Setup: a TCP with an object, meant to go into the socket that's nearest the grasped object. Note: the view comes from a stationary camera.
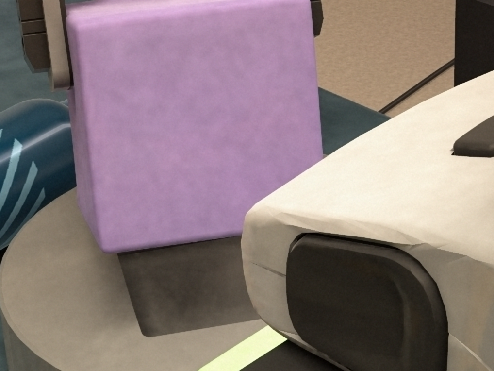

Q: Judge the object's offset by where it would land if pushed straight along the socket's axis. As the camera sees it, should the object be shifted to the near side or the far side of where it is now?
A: the far side
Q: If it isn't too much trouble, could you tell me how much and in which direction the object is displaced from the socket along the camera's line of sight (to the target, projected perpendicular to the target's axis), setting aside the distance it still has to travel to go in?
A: 2 mm toward the camera
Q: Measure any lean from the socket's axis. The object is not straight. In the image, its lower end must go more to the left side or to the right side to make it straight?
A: left
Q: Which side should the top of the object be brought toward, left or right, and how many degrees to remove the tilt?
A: Right, 2°
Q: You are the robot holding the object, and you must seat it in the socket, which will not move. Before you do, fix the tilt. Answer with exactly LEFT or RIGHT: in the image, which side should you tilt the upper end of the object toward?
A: RIGHT
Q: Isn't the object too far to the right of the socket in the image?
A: No
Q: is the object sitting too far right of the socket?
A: no
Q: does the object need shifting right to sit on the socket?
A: yes
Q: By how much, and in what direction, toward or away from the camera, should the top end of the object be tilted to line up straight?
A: 18° toward the camera
